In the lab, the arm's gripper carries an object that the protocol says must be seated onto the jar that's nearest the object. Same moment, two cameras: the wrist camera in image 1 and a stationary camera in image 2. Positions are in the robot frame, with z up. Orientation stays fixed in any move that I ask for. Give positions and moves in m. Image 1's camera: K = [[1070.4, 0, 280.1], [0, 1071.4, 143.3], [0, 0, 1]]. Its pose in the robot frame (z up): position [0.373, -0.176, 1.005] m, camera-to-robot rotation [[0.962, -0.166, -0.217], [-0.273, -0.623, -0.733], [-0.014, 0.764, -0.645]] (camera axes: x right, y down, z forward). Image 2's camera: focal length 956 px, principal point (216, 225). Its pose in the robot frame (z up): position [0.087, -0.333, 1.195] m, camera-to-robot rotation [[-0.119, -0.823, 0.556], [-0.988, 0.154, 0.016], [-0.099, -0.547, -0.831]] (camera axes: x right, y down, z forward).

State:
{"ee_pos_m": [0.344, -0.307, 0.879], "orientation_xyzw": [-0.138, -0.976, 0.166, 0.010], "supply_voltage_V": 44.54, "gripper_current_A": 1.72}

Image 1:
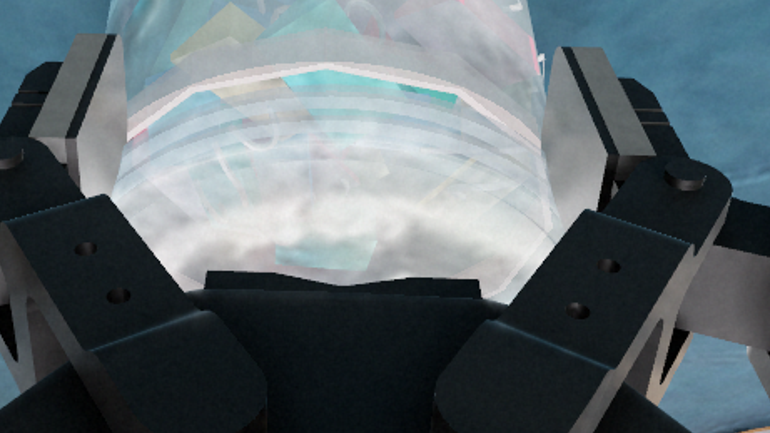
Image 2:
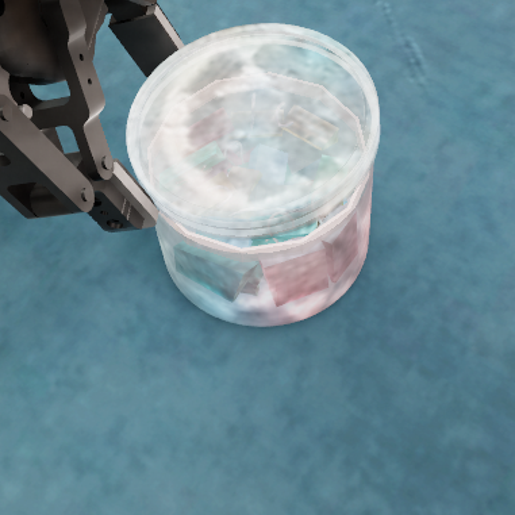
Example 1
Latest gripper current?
1.72 A

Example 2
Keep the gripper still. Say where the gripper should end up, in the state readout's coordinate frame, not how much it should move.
[0.344, -0.307, 0.879]

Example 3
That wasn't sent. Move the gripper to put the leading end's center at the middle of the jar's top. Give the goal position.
[0.343, -0.307, 0.866]
